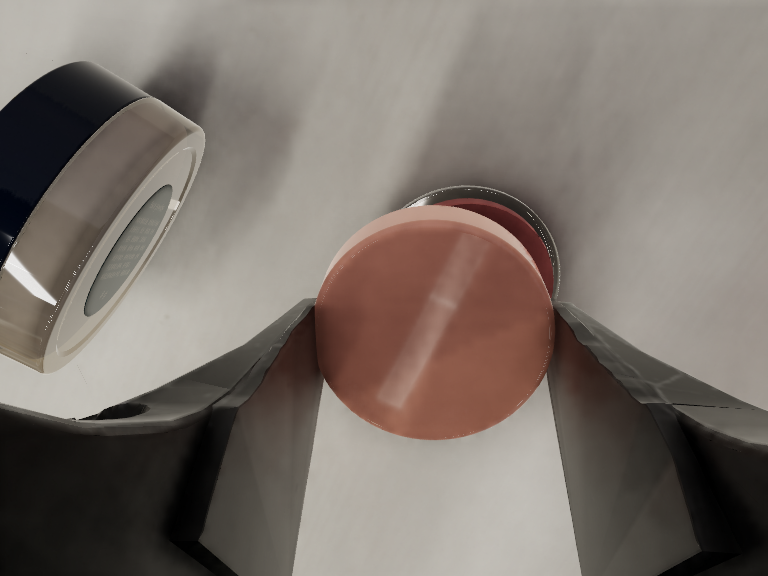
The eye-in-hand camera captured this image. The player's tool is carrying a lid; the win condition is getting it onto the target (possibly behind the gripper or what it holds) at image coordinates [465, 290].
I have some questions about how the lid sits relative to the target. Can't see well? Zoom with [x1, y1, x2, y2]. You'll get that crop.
[160, 100, 560, 500]
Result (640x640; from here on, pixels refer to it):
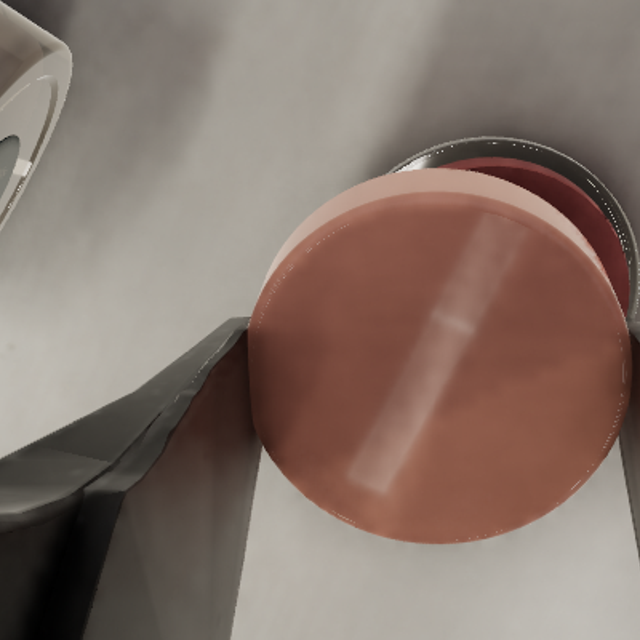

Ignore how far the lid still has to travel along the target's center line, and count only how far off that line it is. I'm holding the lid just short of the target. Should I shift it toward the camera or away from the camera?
I should shift it away from the camera.

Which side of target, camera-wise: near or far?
Near.

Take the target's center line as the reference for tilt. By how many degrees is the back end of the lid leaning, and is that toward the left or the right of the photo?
4°, toward the left.

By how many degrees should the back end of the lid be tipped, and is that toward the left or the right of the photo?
4°, toward the right.

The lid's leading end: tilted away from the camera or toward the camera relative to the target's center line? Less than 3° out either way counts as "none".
none

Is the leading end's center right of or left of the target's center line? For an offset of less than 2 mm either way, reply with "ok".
Left

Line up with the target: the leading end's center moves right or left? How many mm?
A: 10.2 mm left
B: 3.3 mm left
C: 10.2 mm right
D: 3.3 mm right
C
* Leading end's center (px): (434, 345)
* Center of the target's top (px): (488, 304)
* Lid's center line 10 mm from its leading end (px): (434, 373)
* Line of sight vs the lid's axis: 24°
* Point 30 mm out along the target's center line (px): (515, 382)
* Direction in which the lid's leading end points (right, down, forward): [0.07, -0.36, 0.93]
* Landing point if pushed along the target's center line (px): (426, 303)
